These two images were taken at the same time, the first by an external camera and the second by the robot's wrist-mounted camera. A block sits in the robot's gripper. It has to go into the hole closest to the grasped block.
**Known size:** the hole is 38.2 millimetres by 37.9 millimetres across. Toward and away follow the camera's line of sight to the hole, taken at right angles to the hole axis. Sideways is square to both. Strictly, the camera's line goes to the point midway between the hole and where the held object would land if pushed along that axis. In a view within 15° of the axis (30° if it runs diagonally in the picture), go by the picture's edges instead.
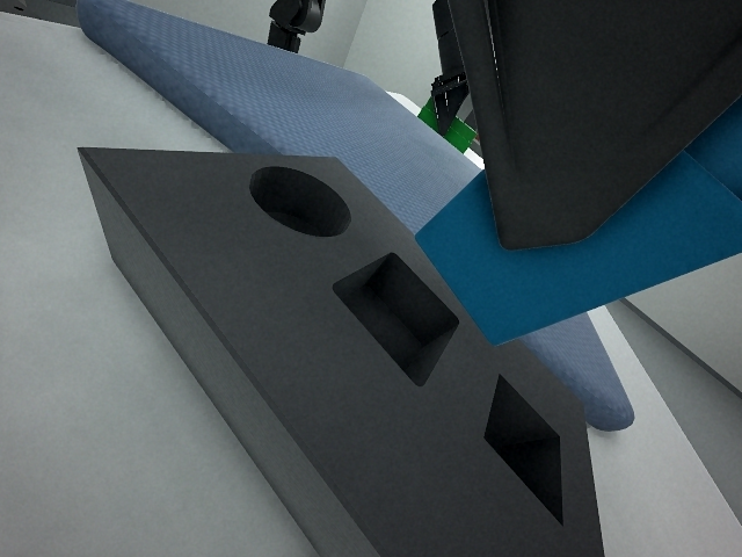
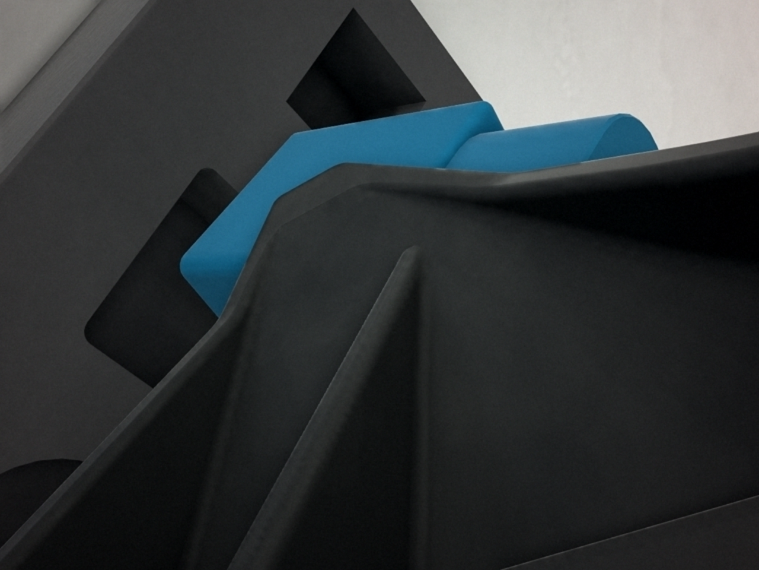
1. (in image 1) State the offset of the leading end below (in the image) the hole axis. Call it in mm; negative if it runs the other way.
6.1

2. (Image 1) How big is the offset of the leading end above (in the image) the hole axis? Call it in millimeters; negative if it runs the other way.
-6.1

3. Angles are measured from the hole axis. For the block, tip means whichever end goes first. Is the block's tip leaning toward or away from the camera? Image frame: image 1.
It's leaning away from the camera.

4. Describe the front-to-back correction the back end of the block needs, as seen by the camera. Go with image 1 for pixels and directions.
Leaning away from the camera

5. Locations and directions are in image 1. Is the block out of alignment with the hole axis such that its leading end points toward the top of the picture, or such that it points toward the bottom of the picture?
up

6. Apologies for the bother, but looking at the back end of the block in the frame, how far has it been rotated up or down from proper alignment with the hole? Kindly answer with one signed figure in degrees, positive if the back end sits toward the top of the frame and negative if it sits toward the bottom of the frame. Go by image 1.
-5°

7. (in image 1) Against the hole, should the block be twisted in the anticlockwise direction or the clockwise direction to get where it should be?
anticlockwise

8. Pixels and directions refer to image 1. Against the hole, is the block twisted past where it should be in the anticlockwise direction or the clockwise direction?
clockwise

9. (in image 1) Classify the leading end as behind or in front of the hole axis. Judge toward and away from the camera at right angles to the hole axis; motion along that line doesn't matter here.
behind
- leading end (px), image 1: x=475, y=272
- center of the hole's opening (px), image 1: x=404, y=305
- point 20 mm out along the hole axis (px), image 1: x=444, y=269
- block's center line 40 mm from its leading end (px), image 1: x=669, y=147
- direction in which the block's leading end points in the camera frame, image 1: [-0.52, 0.51, 0.69]
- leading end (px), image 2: x=297, y=269
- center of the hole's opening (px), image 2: x=222, y=308
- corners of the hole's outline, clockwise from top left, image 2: x=205, y=161, x=337, y=287, x=237, y=448, x=77, y=335
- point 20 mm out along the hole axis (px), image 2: x=283, y=316
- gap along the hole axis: 23.6 mm
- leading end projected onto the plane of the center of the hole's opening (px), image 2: x=223, y=265
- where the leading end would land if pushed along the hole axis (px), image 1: x=423, y=313

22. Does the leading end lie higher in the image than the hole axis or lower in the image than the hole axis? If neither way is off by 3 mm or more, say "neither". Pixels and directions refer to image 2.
higher

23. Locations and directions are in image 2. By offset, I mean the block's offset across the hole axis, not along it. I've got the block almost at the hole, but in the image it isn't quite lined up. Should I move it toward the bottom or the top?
bottom
